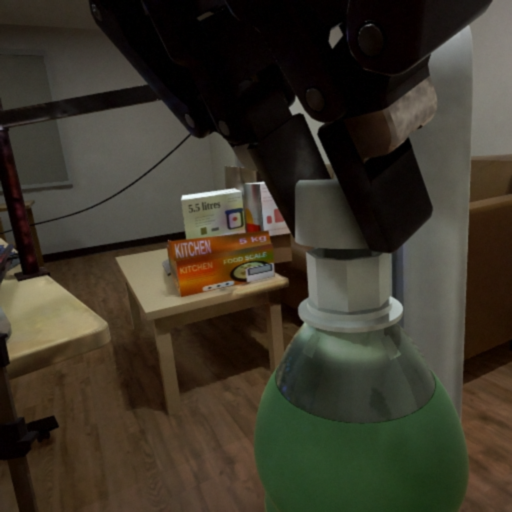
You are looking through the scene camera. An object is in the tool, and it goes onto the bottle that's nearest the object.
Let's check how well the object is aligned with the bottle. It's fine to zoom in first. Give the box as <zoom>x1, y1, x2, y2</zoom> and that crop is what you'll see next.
<zoom>260, 120, 420, 280</zoom>
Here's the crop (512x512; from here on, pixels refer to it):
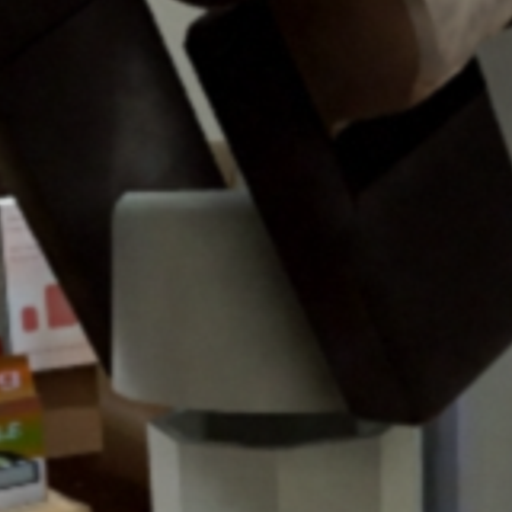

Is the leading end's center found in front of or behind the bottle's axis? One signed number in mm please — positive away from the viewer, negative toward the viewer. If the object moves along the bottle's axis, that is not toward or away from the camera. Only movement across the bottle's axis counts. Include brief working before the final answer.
Leading end at [266, 387], bottle at [276, 415]
Gap along the axis ≈ 2.0 mm
Pushed straight on, it lands at [267, 406]
Its miss has a component of 8.9 px away from the viewer
Scale that way ≈ 2.42 px/mm
Offset = 8.9 / 2.42 = 3.7 mm
Final answer: 3.7

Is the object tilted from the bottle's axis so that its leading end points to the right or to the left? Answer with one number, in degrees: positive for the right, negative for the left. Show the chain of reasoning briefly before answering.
Leading end at [266, 387]
10 mm back along its center line: [268, 284]
If it were straight, that would be at [262, 285]
The difference has a component of 5.7 px to the right
At about 10.64 px/mm, that's 5.7 / 10.64 = 0.5 mm
Its rear end leans asin(0.5 / 10) = 3° that way, so its leading end points to the left
Final answer: -3

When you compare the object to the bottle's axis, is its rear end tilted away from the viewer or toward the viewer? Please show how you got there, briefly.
If it were straight, the object would be seen about 77° from end-on
It's seen about 81° from end-on
Its rear end leans 81 - 77 = 4° away from the viewer, so its leading end points toward the viewer
Final answer: away

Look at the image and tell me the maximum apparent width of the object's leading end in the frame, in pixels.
316

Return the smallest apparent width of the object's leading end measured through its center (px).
46

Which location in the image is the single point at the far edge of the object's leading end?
[265, 366]

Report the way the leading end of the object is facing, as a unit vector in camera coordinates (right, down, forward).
[0.02, 0.98, 0.19]
